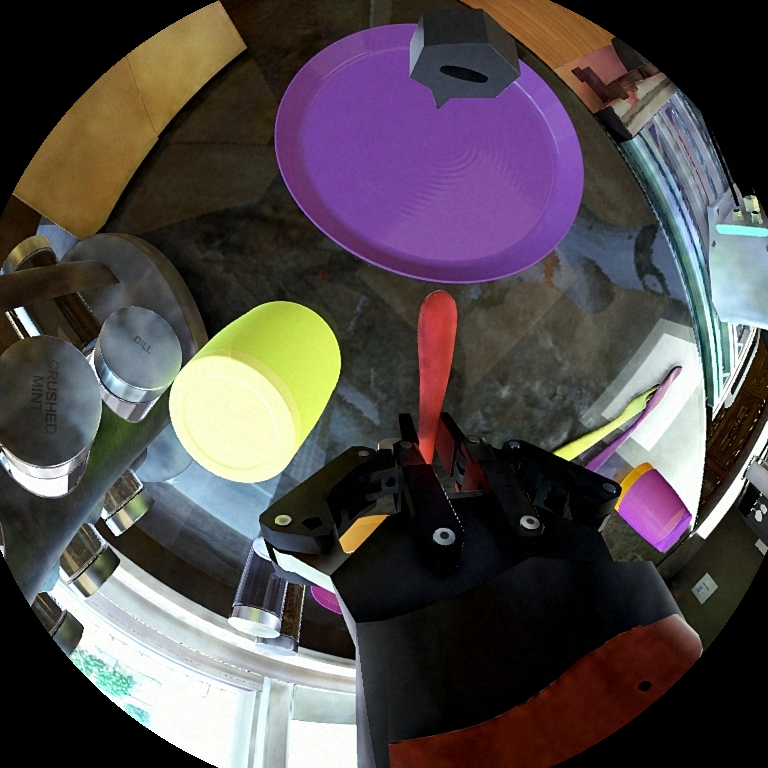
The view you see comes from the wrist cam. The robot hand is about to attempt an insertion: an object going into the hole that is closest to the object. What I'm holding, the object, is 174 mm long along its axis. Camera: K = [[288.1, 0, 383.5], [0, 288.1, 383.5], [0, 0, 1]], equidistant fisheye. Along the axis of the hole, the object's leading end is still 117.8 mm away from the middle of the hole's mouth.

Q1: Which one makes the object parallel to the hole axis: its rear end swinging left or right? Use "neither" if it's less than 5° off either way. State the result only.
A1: neither
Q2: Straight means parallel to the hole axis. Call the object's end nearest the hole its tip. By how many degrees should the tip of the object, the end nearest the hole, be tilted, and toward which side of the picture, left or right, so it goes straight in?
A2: 2.0° to the left
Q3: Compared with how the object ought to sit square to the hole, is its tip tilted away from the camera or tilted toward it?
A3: Toward it
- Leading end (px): (440, 290)
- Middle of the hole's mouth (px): (464, 74)
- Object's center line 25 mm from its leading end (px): (435, 341)
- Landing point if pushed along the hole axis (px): (444, 72)
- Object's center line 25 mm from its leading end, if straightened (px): (436, 344)
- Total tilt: 10.9°
